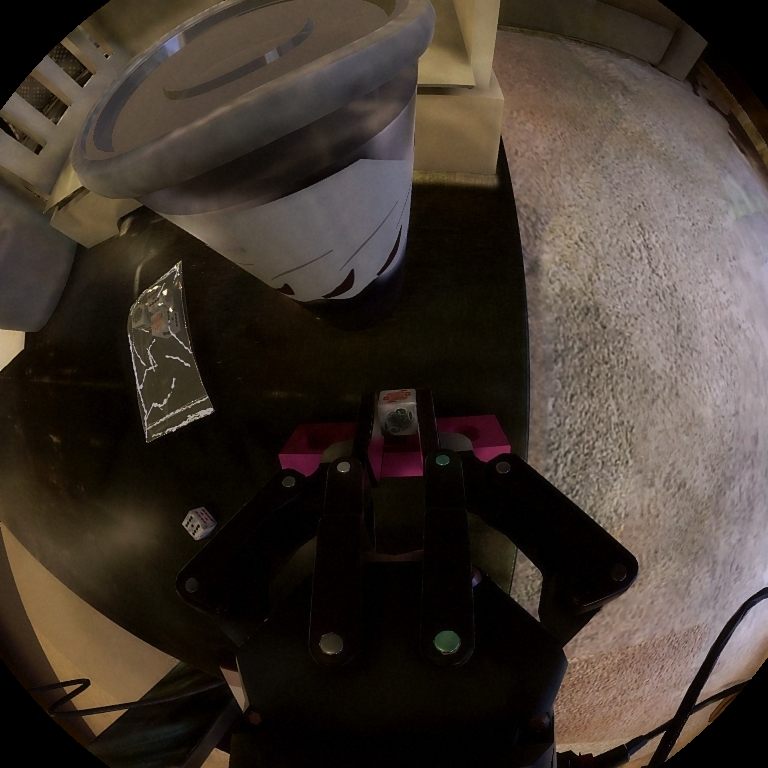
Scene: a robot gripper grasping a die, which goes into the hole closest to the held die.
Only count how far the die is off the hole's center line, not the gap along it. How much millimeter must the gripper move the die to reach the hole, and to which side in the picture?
5.8 mm to the left
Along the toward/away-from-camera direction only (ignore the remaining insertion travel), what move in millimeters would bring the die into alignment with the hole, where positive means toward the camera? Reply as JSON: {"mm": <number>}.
{"mm": -6.8}
